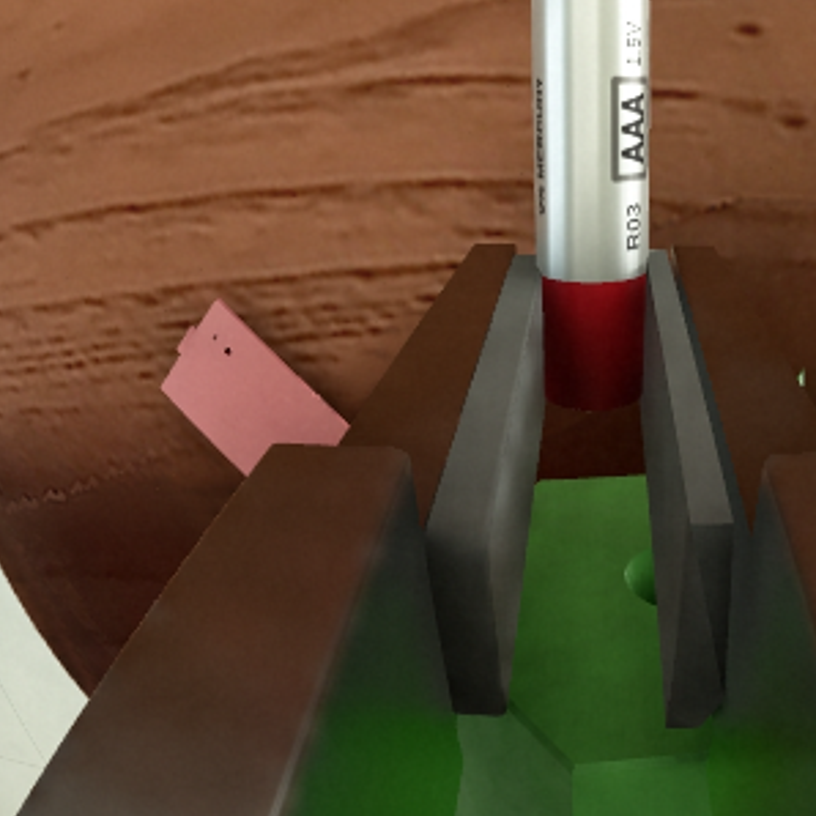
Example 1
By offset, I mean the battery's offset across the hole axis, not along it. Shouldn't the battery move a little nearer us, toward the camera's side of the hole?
Yes
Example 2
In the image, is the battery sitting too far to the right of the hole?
No
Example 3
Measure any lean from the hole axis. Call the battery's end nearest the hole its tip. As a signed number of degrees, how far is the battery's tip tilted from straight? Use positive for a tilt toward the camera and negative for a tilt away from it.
-5°
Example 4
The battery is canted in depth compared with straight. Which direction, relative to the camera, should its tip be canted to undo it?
Toward the camera
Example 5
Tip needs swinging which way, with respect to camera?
Toward the camera.
